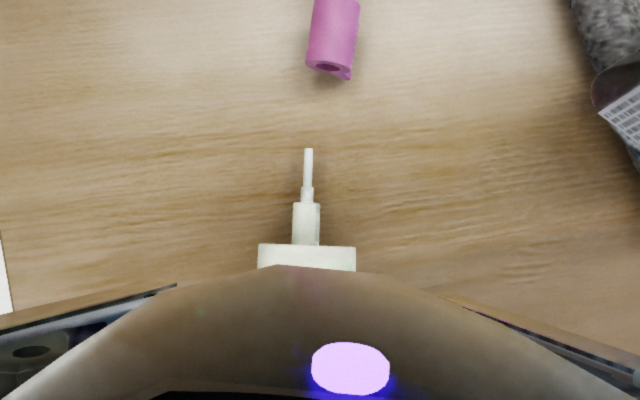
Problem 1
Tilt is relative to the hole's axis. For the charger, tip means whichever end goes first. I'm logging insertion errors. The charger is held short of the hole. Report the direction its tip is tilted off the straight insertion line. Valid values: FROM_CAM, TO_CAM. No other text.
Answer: FROM_CAM
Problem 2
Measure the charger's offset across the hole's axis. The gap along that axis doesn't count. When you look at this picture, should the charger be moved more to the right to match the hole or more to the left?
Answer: right
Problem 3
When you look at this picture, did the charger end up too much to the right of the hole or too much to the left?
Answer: left
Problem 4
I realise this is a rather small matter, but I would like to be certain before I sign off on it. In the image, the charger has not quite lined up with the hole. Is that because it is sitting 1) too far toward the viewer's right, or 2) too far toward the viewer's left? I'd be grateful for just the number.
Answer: 2
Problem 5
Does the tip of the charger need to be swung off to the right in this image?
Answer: Yes.
